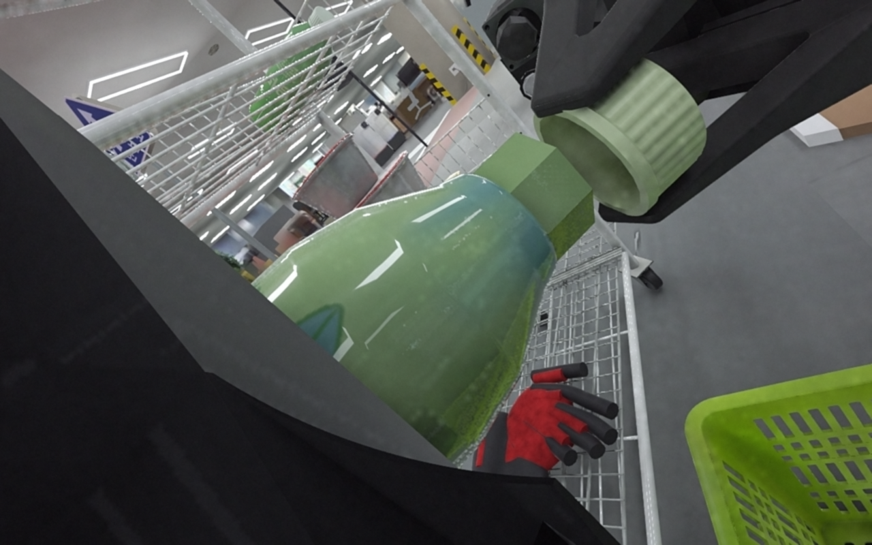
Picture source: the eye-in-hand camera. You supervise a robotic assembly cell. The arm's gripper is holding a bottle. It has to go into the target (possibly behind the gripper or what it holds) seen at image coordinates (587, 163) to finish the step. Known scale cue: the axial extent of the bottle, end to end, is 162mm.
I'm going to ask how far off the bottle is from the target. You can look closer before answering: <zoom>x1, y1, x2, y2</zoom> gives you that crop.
<zoom>280, 0, 670, 390</zoom>
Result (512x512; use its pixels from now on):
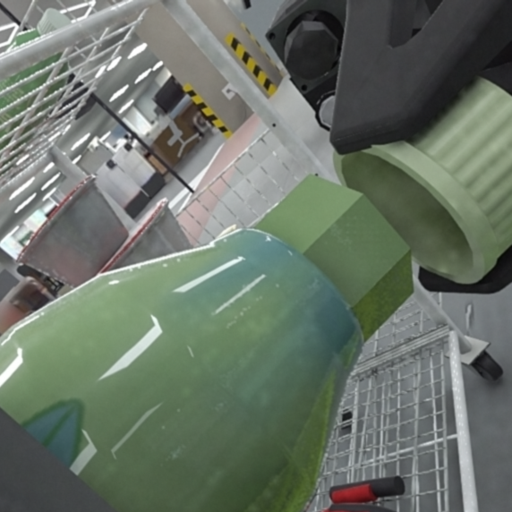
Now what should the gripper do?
Tilt the bottle's rear end 13° away from the camera, pivoting on its leading end. Move the bottle 0.3 cm right and 0.2 cm away from the camera. Then slide it straight in.
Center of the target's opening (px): (403, 215)
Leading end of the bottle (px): (348, 240)
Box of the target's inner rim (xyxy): [341, 151, 474, 274]
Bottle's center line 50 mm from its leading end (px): (132, 457)
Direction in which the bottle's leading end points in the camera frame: [0.71, -0.70, 0.11]
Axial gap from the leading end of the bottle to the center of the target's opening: 1.0 cm
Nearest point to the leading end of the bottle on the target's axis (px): (361, 257)
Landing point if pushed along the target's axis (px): (391, 197)
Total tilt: 13°
